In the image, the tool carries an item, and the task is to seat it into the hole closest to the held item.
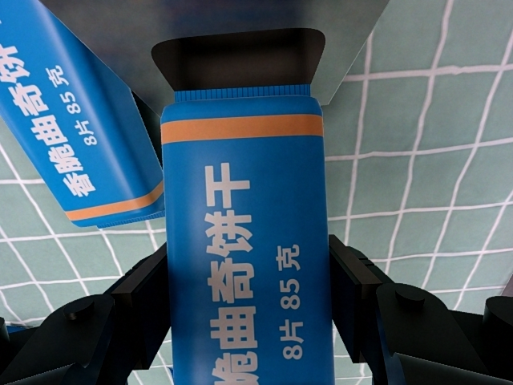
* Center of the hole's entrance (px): [241, 75]
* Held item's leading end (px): [242, 88]
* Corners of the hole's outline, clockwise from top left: [139, 41], [333, 23], [306, 96], [185, 106]
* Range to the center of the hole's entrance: 9.0 cm
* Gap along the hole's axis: 2.7 mm
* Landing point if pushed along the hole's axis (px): [241, 81]
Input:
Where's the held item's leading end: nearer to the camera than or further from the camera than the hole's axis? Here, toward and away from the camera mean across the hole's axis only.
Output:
Further
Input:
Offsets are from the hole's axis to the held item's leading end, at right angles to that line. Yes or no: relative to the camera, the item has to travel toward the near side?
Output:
Yes
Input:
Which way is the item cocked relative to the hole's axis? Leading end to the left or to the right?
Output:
Right
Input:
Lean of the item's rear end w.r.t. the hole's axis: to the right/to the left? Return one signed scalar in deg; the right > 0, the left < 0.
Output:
-2
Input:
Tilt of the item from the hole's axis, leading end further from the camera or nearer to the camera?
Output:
Nearer
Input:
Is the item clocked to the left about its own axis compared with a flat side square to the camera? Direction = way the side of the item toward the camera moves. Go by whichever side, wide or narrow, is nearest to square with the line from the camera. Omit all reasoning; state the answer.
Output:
Yes
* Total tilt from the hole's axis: 7°
